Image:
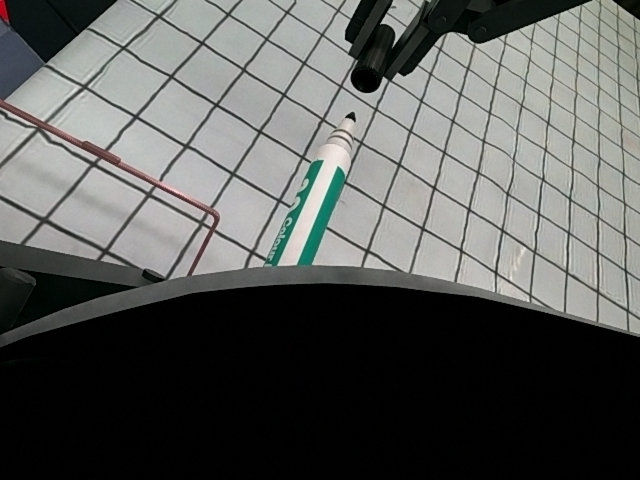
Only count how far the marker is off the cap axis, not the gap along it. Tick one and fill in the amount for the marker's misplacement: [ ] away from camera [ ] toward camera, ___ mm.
Toward camera, 2.9 mm
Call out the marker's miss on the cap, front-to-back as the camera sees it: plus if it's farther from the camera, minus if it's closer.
-2.9 mm
